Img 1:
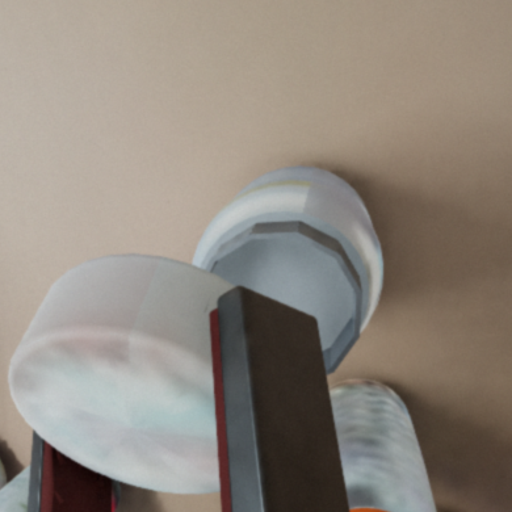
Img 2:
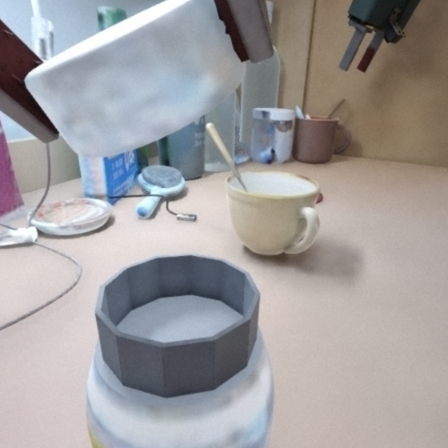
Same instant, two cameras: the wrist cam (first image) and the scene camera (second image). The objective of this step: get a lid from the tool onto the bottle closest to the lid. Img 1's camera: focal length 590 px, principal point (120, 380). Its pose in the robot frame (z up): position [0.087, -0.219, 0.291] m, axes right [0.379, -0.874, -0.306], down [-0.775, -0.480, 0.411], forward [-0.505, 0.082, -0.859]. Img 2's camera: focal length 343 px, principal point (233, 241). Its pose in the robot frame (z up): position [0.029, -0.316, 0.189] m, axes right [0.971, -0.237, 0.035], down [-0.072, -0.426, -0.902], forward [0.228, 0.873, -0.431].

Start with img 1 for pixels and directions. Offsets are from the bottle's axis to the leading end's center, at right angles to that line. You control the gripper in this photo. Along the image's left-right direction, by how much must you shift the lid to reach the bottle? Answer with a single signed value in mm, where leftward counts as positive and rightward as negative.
-20.6 mm
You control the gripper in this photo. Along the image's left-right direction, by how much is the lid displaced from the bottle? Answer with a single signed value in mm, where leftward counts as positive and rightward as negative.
+20.6 mm
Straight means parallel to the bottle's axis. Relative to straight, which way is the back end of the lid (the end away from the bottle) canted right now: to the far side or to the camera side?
Far side
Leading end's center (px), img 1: (160, 349)
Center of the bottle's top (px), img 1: (273, 316)
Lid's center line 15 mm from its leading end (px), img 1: (139, 406)
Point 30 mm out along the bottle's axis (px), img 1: (262, 357)
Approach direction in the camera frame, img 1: [0.31, -0.41, 0.86]
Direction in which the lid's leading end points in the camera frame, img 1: [0.30, -0.77, 0.56]
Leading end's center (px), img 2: (159, 106)
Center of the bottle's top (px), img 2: (179, 290)
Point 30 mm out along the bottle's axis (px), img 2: (175, 188)
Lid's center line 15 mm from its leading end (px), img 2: (130, 49)
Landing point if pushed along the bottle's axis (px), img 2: (167, 257)
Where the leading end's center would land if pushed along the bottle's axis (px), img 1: (203, 286)
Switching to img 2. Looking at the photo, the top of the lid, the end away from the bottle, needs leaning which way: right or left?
right
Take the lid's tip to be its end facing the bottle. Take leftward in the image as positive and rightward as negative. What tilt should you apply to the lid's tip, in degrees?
25°
